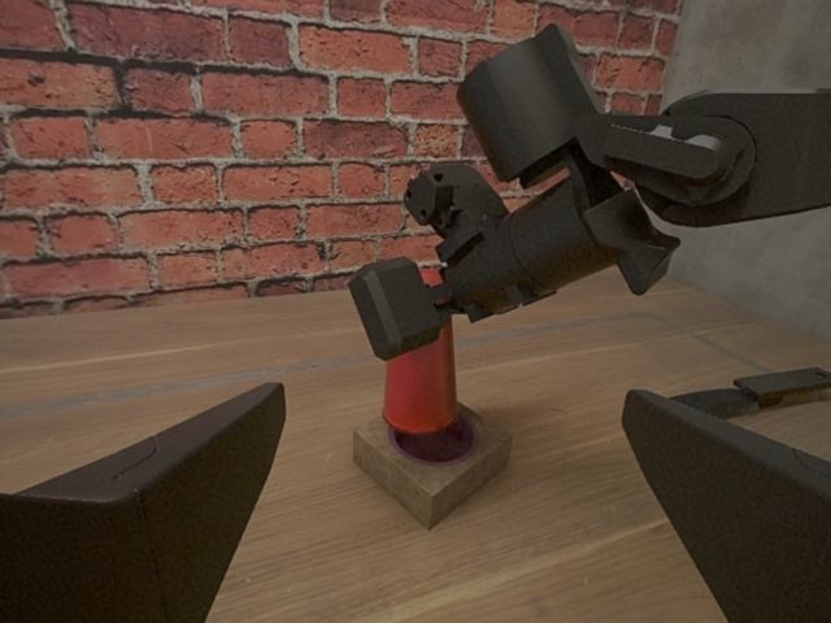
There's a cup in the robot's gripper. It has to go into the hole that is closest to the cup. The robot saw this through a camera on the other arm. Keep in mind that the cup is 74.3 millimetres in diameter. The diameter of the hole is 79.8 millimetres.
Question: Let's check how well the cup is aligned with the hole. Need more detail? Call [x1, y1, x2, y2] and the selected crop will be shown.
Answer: [310, 330, 520, 540]
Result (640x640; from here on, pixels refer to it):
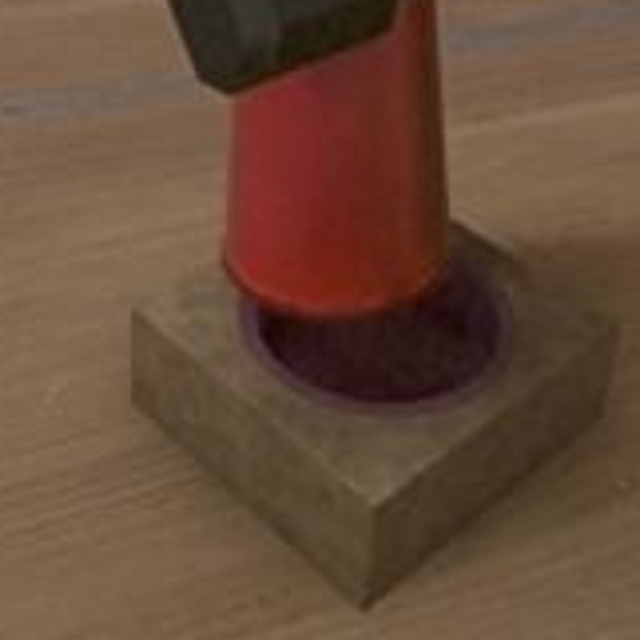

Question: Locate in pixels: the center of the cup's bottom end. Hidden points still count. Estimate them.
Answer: (337, 249)

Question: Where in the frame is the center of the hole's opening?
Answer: (377, 314)

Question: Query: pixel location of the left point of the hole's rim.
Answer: (255, 302)

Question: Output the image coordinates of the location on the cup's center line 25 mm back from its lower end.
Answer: (336, 182)

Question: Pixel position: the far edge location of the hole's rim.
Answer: (382, 240)

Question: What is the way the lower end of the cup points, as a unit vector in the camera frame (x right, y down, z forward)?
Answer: [0.01, 0.93, 0.37]

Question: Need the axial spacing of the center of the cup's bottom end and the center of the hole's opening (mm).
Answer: 24.0

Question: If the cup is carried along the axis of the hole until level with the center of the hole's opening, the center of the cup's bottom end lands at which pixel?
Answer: (332, 309)

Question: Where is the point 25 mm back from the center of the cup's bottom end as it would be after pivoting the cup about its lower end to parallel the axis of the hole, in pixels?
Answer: (342, 184)

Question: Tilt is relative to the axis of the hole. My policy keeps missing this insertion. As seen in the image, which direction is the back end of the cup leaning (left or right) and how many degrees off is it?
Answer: Left, 4 degrees

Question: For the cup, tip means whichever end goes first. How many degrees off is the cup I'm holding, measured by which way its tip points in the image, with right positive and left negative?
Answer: 4°

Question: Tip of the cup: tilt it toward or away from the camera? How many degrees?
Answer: Away, 2°

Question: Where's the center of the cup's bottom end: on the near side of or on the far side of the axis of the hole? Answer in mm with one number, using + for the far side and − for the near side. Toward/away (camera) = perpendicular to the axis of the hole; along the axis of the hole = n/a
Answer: +0.6
